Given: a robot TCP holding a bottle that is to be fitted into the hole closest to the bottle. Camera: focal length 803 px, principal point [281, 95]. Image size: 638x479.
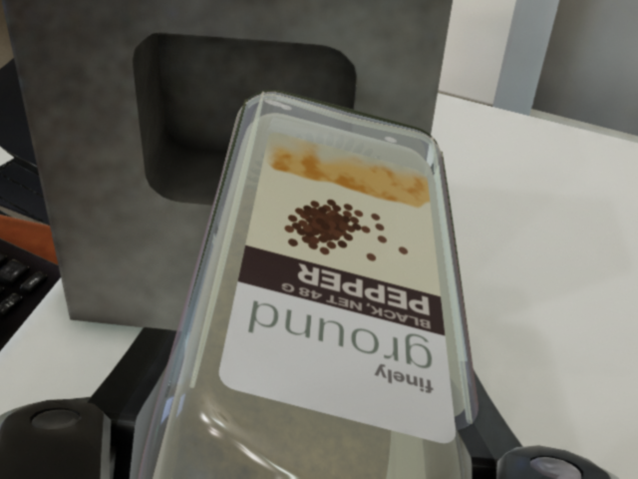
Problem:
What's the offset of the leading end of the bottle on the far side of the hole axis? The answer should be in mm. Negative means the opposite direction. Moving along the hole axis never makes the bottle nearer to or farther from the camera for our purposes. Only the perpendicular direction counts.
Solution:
4.2

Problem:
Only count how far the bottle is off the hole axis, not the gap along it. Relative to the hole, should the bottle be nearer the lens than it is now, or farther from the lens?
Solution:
Nearer

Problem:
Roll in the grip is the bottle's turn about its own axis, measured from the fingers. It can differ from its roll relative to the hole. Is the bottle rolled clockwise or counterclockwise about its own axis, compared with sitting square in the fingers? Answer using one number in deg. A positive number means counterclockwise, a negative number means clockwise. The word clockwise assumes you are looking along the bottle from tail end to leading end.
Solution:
-12

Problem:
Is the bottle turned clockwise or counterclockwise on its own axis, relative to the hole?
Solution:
clockwise

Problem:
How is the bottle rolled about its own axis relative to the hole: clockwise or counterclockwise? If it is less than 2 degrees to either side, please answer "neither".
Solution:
clockwise

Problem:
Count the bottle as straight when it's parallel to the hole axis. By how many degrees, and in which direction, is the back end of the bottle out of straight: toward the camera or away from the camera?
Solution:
7°, toward the camera
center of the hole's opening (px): [244, 130]
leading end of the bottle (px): [321, 186]
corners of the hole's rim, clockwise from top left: [128, 30], [360, 47], [344, 217], [147, 199]
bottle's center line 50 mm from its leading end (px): [305, 367]
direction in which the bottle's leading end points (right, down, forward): [0.10, -0.48, 0.87]
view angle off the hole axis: 39 degrees

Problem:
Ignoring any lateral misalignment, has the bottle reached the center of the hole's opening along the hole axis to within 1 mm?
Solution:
no
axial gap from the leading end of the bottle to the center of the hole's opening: 9.1 mm
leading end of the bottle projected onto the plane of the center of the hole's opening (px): [324, 159]
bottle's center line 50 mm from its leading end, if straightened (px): [299, 392]
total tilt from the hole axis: 7 degrees
